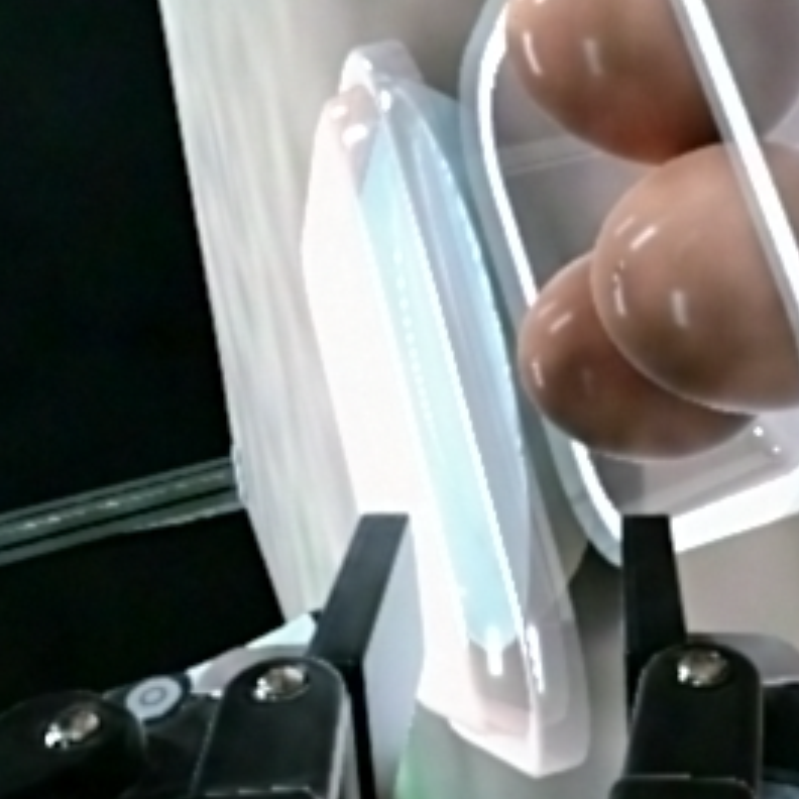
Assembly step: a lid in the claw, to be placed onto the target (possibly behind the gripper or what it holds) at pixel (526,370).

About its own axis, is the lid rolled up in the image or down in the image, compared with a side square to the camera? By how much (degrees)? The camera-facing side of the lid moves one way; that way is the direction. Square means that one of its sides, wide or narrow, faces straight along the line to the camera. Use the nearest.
7 degrees up
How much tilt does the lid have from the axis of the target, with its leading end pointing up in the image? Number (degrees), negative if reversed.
0
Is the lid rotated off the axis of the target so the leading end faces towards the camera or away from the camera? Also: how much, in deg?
4 degrees towards
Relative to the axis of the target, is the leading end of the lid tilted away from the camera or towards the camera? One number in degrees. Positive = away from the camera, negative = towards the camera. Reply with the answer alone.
-4
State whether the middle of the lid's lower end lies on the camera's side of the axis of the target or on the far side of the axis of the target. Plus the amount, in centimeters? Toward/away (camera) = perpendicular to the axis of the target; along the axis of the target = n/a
0.29 cm to the camera's side
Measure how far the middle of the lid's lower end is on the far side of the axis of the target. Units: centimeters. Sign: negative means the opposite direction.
-0.29
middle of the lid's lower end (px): (441, 415)
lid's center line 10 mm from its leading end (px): (381, 430)
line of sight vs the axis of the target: 72 degrees
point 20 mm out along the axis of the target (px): (413, 399)
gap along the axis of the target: 1.67 cm
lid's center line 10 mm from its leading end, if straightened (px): (382, 430)
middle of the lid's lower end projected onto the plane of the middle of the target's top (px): (536, 390)
